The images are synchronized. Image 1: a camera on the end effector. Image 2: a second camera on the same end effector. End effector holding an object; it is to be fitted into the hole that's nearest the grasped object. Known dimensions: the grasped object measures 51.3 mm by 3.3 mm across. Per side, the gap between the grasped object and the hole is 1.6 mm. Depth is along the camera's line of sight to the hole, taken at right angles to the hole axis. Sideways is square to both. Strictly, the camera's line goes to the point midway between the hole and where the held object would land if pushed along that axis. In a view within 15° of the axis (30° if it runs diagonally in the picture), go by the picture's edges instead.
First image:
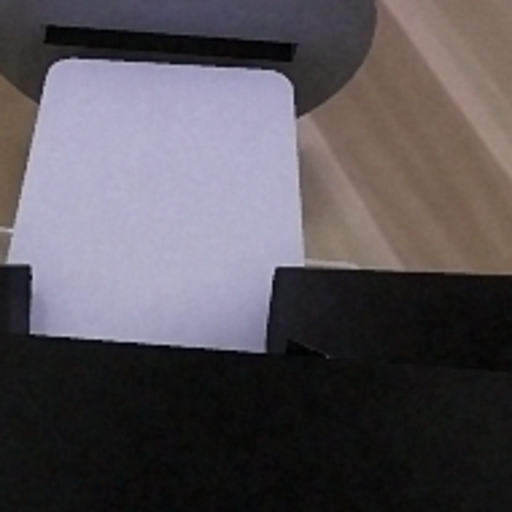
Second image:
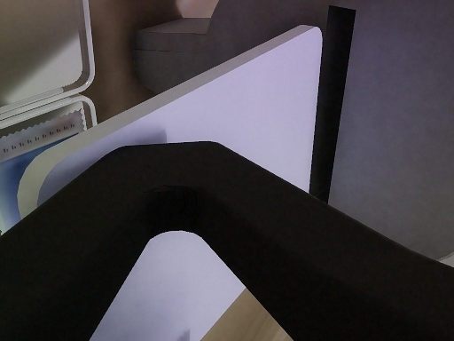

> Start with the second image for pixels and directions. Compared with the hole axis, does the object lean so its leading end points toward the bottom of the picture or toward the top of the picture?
Up

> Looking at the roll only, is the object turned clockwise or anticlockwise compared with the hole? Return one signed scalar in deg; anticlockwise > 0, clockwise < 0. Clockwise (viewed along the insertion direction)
2

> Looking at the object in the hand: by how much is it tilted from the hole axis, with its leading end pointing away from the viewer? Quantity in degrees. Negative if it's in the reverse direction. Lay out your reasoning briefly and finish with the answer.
If it were straight, the object would be seen about 38° from end-on
It's seen about 34° from end-on
Its tail end leans 38 - 34 = 4° toward the viewer, so its leading end points away from the viewer
So: 4

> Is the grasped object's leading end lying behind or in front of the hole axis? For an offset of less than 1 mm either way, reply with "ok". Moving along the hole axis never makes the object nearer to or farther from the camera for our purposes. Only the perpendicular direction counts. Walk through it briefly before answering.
The second image: leading end at (308,128), hole at (327,121)
The first image: leading end at (170,69), hole at (168,43)
Let g be the gap along the axis, d the offset away from the second image's camera, and s the offset downward in the second image
s ≈ -1.0 mm
In the second image it looks 4.8 mm out along the axis: 0.59 g + 0.81 d + 0.01 s = 4.8
In the first image it looks 0.8 mm across the axis (right is positive): 0.71 d + 0.7 s = 0.8
Solving: g = 5.3 mm, d = 2.1 mm
So: Behind

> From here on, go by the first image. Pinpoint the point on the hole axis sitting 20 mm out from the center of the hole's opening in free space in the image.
(162,122)

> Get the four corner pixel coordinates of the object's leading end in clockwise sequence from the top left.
(57,57), (284,71), (281,81), (59,68)

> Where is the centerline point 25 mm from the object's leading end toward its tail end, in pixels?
(163,164)

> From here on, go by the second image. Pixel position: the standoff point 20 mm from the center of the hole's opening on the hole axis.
(281,151)

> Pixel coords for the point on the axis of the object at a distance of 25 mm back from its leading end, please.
(256,173)

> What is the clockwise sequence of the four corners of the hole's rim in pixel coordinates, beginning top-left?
(329,5), (356,9), (326,216), (305,206)

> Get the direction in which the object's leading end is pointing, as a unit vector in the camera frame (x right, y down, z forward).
[0.55, -0.43, 0.72]

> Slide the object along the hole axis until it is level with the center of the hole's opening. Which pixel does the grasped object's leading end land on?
(319,121)

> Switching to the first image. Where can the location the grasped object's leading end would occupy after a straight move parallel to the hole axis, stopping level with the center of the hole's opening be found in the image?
(171,50)
